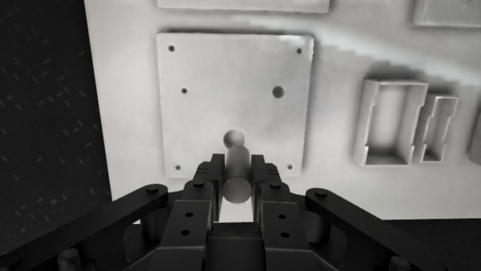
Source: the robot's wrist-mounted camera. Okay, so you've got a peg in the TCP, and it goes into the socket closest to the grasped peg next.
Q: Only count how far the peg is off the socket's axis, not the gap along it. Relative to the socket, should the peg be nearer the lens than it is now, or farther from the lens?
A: Nearer
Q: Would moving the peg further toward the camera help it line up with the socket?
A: Yes
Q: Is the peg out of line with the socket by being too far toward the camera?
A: No
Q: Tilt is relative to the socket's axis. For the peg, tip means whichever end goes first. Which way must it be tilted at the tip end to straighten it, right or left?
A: left
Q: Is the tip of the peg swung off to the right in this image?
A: Yes.
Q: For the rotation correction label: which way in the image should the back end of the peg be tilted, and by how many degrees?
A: Right, 3°
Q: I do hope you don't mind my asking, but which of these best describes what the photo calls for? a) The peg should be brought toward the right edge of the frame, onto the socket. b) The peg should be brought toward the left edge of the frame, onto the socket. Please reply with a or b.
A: b
